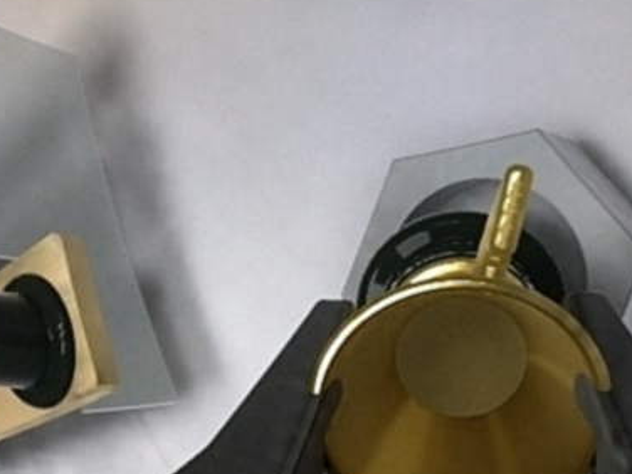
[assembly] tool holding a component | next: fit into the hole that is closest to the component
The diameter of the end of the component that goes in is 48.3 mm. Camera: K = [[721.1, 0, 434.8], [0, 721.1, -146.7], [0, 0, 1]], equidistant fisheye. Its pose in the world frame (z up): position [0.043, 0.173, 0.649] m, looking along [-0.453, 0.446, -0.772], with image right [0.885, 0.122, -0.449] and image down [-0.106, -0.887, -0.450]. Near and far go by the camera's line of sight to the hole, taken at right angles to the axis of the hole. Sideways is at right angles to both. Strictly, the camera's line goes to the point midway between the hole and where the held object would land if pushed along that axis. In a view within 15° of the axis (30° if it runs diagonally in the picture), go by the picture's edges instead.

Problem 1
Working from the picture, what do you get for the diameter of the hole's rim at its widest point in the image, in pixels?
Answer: 206 px

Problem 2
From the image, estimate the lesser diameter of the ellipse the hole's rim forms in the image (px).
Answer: 200 px

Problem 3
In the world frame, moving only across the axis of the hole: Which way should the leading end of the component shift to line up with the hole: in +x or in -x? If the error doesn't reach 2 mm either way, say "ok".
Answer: ok

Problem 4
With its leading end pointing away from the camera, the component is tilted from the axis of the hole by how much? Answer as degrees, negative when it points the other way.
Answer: 24

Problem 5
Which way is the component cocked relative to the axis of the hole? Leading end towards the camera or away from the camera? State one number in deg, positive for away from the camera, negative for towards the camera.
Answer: 24

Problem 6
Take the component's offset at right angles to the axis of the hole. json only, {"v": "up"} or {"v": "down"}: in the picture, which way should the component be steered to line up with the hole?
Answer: {"v": "up"}

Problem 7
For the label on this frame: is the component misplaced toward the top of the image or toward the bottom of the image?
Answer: Bottom

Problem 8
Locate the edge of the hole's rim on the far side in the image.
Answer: [387, 298]

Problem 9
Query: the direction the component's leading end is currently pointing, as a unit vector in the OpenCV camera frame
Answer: [0.04, 0.49, 0.87]

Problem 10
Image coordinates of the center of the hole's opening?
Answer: [481, 281]

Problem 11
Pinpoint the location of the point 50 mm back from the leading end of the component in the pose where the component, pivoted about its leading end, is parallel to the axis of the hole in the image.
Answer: [338, 333]

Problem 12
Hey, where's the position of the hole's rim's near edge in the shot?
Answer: [584, 256]

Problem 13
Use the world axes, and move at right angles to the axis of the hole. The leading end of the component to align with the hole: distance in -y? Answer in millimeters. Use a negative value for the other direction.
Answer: -6.1

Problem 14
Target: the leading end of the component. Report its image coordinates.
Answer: [461, 310]

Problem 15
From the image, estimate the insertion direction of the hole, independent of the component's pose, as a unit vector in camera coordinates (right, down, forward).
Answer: [0.45, 0.45, 0.77]

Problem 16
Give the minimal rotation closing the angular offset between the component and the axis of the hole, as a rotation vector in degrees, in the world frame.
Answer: [2, -25, 0]

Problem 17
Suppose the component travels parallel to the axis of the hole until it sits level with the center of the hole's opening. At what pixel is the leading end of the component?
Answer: [481, 305]

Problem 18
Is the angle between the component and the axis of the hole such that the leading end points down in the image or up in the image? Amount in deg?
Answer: up, 6°

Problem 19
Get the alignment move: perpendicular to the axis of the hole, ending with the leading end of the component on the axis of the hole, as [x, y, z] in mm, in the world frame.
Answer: [-0.9, 6.1, 0.0]

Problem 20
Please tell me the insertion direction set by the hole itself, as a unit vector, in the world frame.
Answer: [0.00, 0.00, -1.00]

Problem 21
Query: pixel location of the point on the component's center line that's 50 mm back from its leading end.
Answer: [461, 346]

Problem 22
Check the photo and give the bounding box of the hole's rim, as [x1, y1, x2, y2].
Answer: [386, 177, 587, 382]
